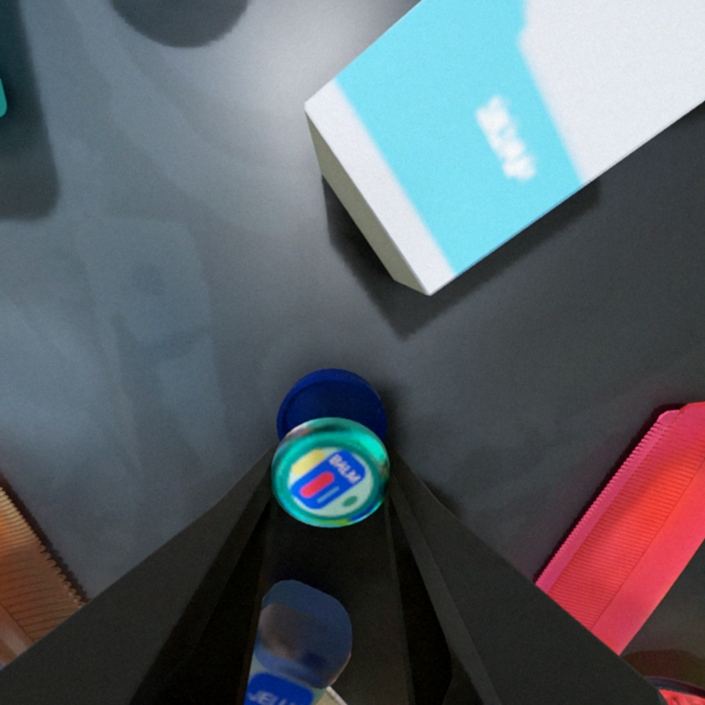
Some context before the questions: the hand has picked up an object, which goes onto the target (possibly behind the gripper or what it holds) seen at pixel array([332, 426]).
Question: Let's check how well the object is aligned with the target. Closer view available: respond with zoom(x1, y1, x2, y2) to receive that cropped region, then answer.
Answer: zoom(250, 290, 540, 580)
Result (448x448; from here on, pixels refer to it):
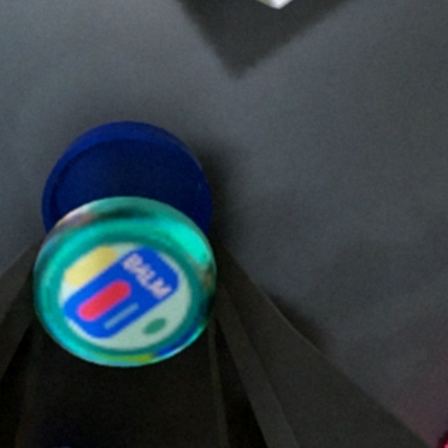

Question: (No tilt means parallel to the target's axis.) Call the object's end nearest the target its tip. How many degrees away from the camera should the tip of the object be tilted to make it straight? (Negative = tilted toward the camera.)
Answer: 2.3°

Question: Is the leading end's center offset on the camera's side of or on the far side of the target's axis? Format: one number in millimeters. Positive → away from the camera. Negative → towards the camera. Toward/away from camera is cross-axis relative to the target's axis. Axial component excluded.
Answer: 13

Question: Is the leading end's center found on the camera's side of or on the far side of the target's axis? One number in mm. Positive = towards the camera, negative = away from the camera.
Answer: -13

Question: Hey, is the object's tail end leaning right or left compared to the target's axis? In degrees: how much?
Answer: Right, 0.8°
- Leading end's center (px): (126,275)
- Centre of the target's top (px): (127,211)
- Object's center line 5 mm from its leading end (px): (125,292)
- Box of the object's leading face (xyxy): [36, 197, 214, 345]
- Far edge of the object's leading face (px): (122,345)
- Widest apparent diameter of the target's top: 171 px
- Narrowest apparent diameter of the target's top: 152 px
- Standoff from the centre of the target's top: 4 mm
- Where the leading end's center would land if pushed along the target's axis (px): (126,264)
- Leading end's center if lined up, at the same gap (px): (126,220)
